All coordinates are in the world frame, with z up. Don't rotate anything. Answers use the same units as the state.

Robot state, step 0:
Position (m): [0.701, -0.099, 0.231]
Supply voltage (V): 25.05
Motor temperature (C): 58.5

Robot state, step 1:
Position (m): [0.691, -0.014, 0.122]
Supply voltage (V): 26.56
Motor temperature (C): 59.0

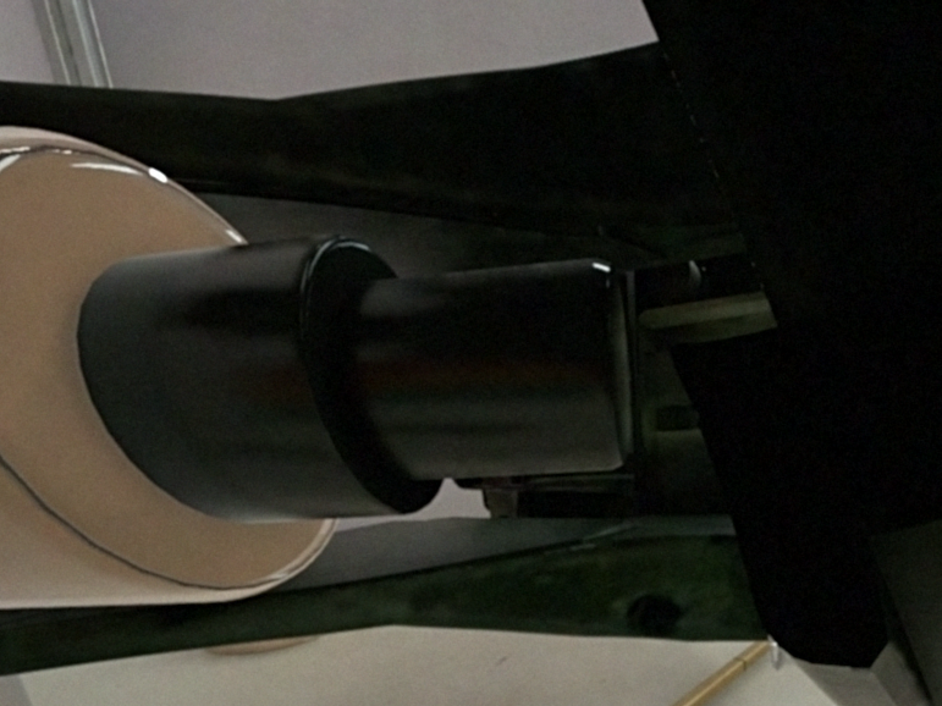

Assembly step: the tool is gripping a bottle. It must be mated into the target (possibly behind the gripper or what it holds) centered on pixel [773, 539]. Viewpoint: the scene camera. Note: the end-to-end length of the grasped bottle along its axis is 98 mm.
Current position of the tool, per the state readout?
[0.691, -0.014, 0.122]

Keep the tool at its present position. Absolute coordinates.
[0.691, -0.014, 0.122]

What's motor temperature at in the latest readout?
59.0 C
